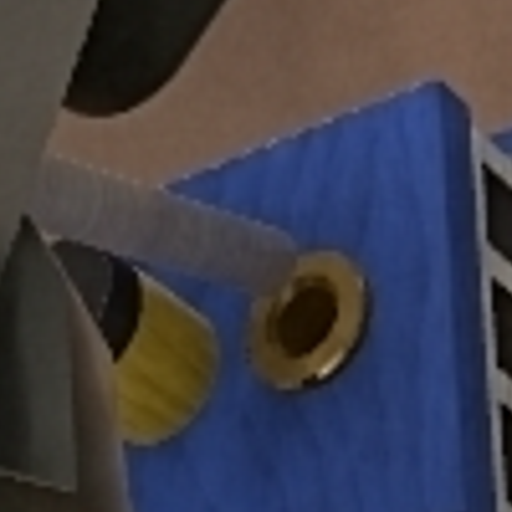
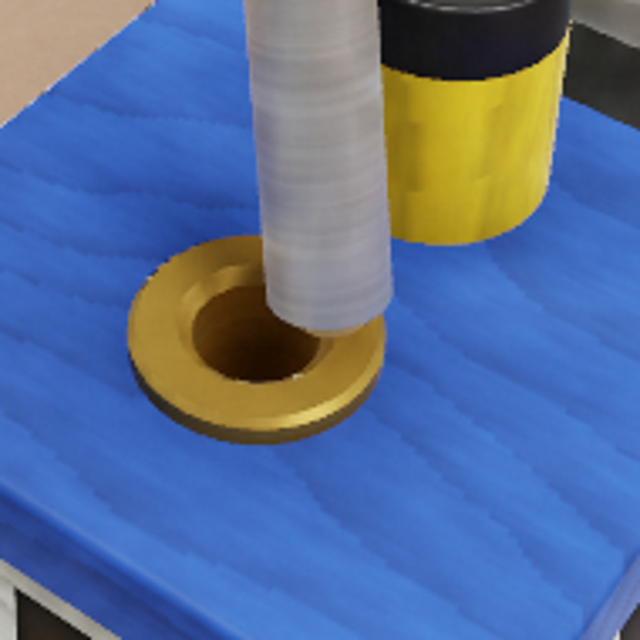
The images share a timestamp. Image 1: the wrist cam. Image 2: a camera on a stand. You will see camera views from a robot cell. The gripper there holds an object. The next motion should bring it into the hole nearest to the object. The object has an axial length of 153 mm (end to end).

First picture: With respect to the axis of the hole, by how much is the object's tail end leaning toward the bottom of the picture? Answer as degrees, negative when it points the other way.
14
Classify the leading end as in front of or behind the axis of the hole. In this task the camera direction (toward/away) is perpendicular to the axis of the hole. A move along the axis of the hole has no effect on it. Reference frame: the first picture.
behind
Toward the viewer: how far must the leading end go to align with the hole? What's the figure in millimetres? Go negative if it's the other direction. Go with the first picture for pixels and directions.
4
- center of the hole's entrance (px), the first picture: (302, 316)
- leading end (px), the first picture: (281, 266)
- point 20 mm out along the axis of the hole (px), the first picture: (200, 239)
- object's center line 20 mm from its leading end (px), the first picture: (163, 229)
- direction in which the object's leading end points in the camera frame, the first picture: [0.67, 0.38, 0.64]
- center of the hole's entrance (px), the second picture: (256, 322)
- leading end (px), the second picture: (331, 317)
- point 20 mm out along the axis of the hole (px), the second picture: (265, 91)
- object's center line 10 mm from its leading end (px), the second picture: (322, 181)
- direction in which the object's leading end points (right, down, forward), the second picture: [0.07, 0.92, 0.37]
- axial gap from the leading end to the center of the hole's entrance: 3 mm
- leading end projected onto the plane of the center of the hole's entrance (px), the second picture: (329, 351)
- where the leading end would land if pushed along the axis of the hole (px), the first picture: (296, 278)
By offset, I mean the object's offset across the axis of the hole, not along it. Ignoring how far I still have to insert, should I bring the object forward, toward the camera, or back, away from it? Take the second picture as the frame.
I should bring it back.
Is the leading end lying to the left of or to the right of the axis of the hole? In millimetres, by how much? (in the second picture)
5 mm right
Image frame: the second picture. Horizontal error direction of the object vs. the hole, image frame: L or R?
R
